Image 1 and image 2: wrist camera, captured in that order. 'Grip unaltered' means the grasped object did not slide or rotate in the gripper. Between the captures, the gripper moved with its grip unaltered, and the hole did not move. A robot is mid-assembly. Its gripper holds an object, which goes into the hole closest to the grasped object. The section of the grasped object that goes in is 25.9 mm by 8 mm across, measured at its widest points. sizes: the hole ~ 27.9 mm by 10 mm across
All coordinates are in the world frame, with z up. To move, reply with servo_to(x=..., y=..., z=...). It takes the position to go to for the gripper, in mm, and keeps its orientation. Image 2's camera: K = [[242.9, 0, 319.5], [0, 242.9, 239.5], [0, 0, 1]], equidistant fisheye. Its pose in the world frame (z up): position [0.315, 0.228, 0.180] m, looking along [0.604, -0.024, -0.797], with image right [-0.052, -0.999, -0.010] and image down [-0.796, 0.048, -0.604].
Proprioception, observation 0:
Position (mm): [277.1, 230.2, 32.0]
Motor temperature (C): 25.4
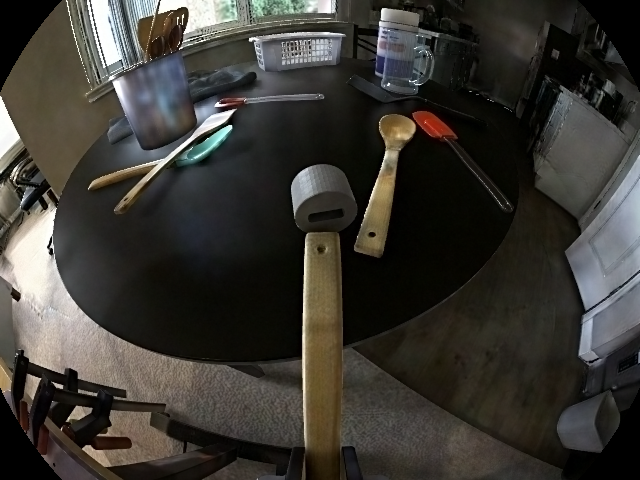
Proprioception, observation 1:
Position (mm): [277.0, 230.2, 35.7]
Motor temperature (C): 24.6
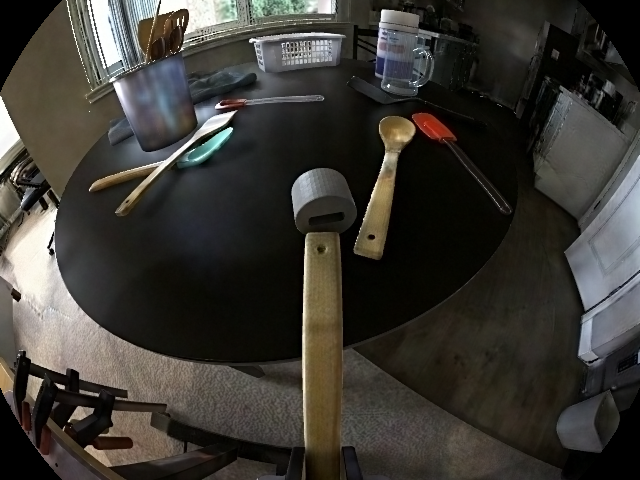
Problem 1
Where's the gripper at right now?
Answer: [277.0, 230.2, 35.7]
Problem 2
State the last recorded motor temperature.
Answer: 24.6 C
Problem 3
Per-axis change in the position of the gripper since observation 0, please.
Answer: [-0.1, 0.0, 3.7]
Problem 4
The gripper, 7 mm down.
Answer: servo_to(x=277.0, y=230.2, z=28.7)
